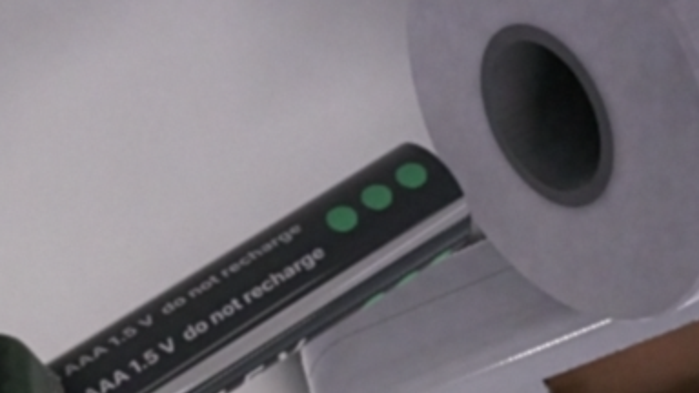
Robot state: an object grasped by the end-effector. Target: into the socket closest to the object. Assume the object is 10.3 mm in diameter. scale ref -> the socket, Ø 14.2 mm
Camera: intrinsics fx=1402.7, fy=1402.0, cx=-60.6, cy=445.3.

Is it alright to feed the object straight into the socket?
Not yet. Tilt the object's back end 5° up in the image, pivoting on its leading end. Move the object 2 mm up in the image and 2 mm away from the camera. Then push it straight in.
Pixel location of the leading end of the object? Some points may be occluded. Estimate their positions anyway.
(433, 191)
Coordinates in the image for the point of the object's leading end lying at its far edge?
(407, 204)
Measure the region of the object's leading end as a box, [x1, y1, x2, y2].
[393, 138, 476, 244]
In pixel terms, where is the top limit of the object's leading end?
(402, 140)
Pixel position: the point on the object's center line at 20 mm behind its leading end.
(241, 312)
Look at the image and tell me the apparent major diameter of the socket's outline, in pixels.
162
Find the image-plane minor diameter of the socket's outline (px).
94
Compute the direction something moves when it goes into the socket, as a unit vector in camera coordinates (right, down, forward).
[0.89, -0.45, 0.09]
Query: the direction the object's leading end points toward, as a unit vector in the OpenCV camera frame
[0.84, -0.53, 0.11]
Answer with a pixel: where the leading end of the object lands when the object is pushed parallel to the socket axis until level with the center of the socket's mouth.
(564, 126)
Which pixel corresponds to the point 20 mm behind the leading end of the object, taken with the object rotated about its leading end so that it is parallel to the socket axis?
(229, 294)
